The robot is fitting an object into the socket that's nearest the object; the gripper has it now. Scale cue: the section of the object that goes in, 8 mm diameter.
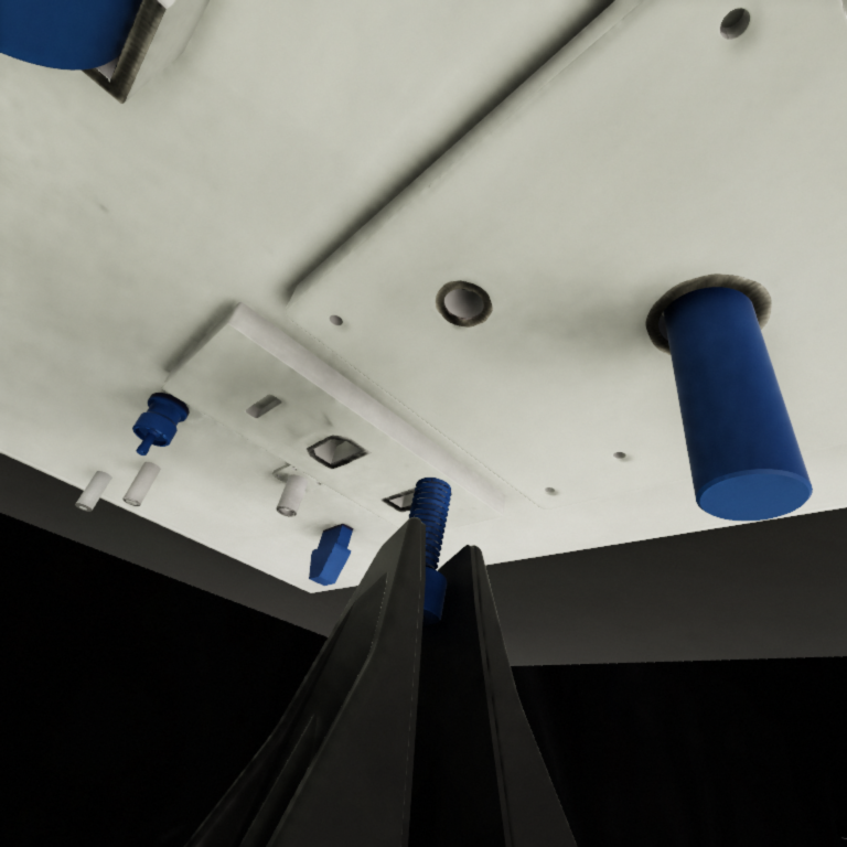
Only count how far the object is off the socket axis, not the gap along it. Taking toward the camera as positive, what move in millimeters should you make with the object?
22 mm
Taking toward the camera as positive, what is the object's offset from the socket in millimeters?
-22 mm
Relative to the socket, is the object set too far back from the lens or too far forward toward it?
Too far back from the lens, 22 mm.
